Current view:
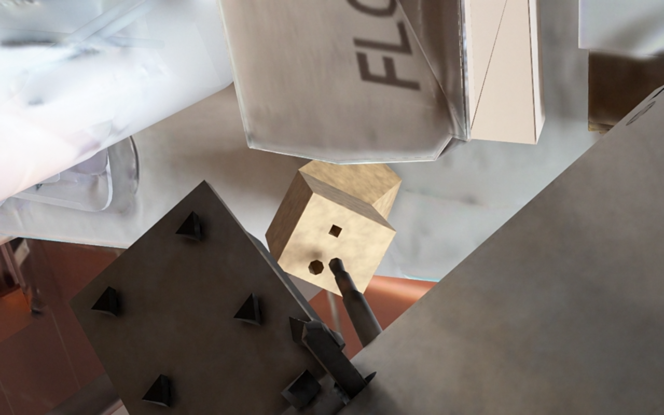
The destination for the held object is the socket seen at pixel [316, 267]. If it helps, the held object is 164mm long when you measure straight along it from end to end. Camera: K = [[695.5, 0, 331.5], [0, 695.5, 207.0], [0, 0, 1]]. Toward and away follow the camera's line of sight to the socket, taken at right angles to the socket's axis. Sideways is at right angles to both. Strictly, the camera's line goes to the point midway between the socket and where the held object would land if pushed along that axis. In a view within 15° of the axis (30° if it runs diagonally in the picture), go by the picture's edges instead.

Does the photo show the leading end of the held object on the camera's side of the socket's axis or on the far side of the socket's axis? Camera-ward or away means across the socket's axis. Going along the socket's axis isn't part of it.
Camera's side

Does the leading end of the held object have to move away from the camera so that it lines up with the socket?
Yes

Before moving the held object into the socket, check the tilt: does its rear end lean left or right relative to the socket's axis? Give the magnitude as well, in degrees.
Left, 1°

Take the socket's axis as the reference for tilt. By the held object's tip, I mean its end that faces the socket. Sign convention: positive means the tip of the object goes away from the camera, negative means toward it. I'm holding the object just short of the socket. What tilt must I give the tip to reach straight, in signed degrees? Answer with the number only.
-2

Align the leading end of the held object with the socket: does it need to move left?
Yes

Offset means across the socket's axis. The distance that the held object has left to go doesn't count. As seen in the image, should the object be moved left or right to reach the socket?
Left

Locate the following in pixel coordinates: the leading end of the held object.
(335, 263)

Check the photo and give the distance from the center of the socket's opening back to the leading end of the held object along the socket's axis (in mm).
12.6 mm

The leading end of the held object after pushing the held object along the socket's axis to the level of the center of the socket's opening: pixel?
(330, 255)

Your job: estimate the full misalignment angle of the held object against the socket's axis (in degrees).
2°
